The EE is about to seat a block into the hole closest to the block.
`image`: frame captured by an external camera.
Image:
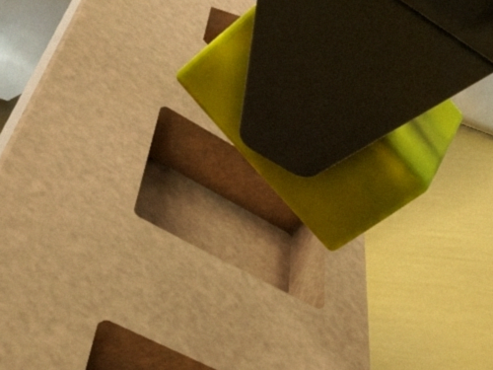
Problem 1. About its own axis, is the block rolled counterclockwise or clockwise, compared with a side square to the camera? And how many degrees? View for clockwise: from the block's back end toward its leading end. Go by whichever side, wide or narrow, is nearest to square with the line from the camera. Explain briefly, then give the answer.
Across its leading end, its midline runs from [212, 45] to [358, 211]
Square to the camera, that would run from [215, 43] to [356, 214]
So it's rolled about 4° counterclockwise
=> 4 deg counterclockwise
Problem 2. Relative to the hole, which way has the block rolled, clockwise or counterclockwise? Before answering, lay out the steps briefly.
Across its leading end, its midline runs from [212, 45] to [358, 211]
Matched to the hole, that would run from [200, 63] to [364, 190]
So it's rolled about 20° clockwise
=> Clockwise
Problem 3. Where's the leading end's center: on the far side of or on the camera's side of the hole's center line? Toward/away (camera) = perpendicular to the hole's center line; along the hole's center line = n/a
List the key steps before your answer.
Leading end at [287, 130], hole at [240, 204]
Gap along the axis ≈ 18.8 mm
Pushed straight in, it lands at [218, 211]
Its miss has a component of 19.5 px towards the camera
Scale that way ≈ 3.6 px/mm
Offset = 19.5 / 3.6 = 5.4 mm
=> Camera's side
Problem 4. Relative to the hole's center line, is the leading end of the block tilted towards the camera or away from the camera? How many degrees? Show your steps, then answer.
Leading end at [287, 130]
10 mm back along its center line: [334, 91]
If it were straight, that would be at [327, 82]
The difference has a component of 1.3 px towards the camera
At about 2.93 px/mm, that's 1.3 / 2.93 = 0.4 mm
Its back end leans asin(0.4 / 10) = 2° that way, so its leading end points away from the camera
=> 2 deg away
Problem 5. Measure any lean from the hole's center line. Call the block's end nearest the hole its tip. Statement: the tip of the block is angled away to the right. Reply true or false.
false
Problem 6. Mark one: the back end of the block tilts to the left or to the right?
right
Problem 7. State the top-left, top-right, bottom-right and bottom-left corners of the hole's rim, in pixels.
[161, 103], [325, 198], [324, 312], [130, 213]
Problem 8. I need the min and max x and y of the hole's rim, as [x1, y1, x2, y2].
[130, 103, 325, 312]
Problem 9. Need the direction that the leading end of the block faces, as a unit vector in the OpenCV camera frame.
[-0.72, 0.51, 0.46]
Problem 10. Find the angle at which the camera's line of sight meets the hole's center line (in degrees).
56
